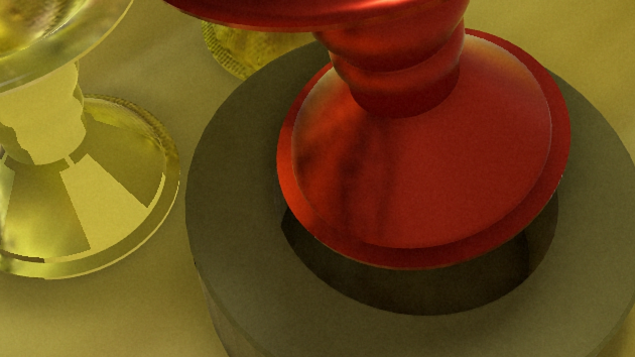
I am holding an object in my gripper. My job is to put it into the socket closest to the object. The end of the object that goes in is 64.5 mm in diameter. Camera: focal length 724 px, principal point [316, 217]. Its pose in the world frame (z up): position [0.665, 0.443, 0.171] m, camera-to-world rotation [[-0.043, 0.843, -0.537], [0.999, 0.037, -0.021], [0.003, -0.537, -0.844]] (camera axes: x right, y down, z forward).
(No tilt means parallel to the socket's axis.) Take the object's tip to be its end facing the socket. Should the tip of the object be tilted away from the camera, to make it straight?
No
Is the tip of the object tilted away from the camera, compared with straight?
Yes
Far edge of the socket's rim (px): [435, 83]
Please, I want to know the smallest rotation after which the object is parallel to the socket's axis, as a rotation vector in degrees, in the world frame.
[-14, -3, 0]
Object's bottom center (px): [417, 140]
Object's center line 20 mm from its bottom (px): [405, 83]
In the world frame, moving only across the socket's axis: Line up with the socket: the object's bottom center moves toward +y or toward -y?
+y
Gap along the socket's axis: 12.5 mm
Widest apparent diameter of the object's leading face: 293 px
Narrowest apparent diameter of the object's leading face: 235 px
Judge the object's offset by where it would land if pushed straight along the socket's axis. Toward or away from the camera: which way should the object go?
Toward the camera
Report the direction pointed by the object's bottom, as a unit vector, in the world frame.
[-0.05, 0.24, -0.97]
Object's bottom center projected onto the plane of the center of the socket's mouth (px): [411, 173]
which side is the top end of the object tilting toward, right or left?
left
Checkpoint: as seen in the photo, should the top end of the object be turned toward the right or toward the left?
right
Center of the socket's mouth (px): [414, 186]
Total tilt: 14°
